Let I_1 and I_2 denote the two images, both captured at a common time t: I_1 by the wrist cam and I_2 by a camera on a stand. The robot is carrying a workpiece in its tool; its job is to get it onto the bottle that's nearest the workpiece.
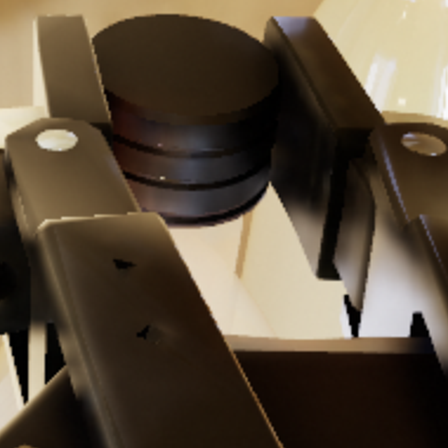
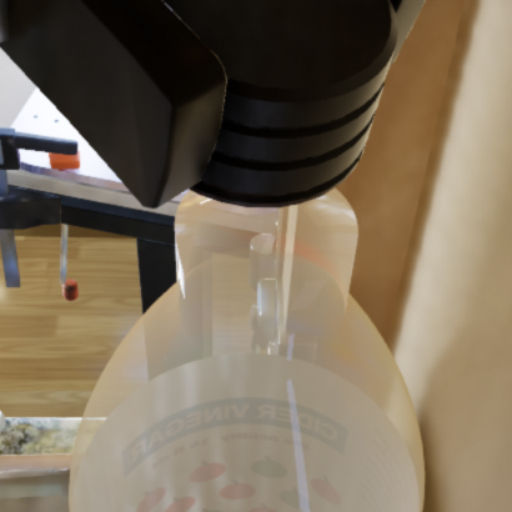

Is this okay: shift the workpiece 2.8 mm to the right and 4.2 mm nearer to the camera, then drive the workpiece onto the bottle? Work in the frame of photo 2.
Not yet. Tilt the workpiece's upper end 5° to the left and 7° further from the camera, pivoting on its leading end. Then make that move, and guide it straight on.
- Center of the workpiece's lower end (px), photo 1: (169, 165)
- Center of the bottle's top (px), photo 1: (165, 209)
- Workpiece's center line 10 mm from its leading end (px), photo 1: (175, 111)
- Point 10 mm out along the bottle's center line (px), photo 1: (170, 166)
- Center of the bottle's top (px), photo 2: (267, 224)
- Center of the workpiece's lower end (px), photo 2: (251, 117)
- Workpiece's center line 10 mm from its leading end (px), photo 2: (261, 58)
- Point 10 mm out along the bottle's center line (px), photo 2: (271, 170)
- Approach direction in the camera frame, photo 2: [-0.13, 0.66, 0.74]
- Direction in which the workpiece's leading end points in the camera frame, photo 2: [-0.22, 0.57, 0.79]
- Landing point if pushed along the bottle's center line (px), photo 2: (248, 201)
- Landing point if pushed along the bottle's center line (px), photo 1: (162, 232)
